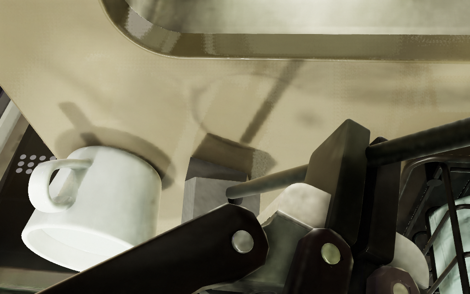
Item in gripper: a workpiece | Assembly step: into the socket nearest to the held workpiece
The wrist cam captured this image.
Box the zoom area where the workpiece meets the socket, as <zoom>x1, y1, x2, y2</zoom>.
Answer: <zoom>180, 150, 280, 250</zoom>
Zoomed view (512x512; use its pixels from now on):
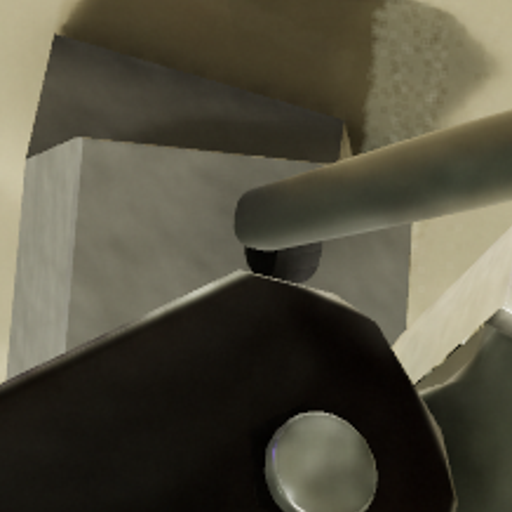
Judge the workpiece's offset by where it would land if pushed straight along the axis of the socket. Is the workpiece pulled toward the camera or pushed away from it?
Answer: pulled
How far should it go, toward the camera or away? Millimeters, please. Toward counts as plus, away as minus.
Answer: -3 mm
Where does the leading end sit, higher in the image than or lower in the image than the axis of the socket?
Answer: higher
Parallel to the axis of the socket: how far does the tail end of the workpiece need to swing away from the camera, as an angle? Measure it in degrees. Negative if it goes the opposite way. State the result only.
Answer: +6
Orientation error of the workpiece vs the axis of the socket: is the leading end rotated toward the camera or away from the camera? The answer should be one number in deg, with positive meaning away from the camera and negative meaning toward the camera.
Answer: +6
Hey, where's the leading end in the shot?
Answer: (261, 220)
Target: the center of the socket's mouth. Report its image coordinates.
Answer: (284, 242)
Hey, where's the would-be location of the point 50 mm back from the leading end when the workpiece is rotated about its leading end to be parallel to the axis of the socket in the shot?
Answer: (411, 187)
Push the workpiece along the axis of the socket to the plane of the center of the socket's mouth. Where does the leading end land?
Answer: (254, 221)
